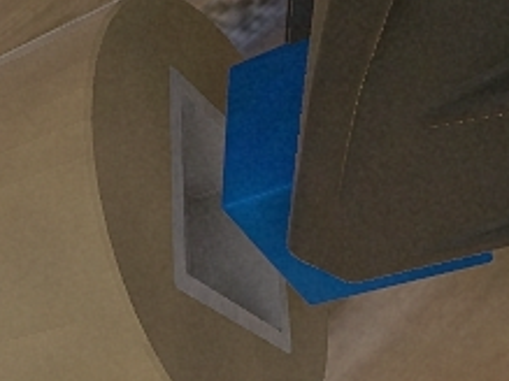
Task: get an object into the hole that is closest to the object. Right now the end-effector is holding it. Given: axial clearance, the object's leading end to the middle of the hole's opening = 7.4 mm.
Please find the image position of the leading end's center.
[268, 187]

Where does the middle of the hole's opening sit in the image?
[233, 215]

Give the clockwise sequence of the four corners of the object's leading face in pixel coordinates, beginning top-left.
[226, 65], [305, 171], [308, 308], [218, 209]

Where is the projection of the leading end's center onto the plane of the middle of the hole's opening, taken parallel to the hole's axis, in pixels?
[221, 202]

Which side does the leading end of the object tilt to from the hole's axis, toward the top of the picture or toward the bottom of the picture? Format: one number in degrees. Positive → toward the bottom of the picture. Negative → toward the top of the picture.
1

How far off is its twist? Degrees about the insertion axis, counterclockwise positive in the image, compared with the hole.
-12

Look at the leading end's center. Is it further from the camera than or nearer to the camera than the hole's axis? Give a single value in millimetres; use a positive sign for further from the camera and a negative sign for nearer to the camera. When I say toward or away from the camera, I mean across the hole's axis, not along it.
-2.7

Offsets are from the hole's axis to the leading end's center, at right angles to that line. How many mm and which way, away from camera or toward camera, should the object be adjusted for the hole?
2.7 mm away from the camera.

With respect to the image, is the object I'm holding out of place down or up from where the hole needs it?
up
